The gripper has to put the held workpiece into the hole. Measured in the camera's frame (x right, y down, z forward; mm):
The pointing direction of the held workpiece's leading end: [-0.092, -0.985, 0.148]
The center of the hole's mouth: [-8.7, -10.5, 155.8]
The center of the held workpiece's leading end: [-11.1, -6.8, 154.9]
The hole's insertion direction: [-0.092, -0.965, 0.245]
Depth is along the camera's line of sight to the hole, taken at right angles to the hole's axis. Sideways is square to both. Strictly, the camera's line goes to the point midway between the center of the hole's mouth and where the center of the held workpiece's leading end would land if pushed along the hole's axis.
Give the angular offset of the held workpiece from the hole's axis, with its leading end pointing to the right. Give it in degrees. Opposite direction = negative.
0
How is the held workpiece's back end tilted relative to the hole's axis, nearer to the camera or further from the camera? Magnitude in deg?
Further, 6°
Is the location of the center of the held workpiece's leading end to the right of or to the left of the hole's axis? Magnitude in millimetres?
Left, 2.7 mm
